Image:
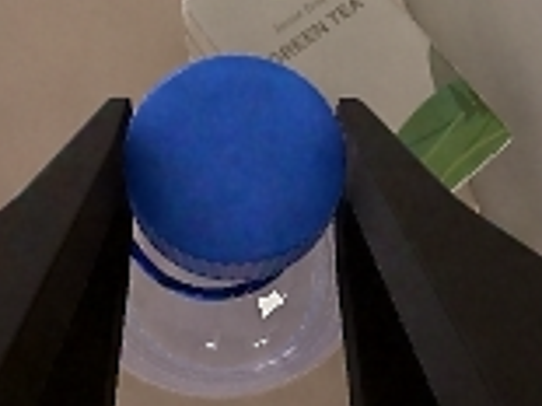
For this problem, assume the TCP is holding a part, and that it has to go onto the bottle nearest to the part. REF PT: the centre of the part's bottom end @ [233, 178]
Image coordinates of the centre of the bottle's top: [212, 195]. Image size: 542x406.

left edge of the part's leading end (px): [127, 177]
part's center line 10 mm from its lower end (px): [234, 159]
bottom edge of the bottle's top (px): [212, 283]
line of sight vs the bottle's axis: 10°
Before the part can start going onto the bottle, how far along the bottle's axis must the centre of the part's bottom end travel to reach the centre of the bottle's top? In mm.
Unclear from nearly end-on: probably 0 to 11 mm. A side view would help.
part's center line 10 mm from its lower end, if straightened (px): [234, 163]
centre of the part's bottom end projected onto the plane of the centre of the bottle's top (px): [233, 184]
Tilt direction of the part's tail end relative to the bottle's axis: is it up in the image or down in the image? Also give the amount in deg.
up, 3°
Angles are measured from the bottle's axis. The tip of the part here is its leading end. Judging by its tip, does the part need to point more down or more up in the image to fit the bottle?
up
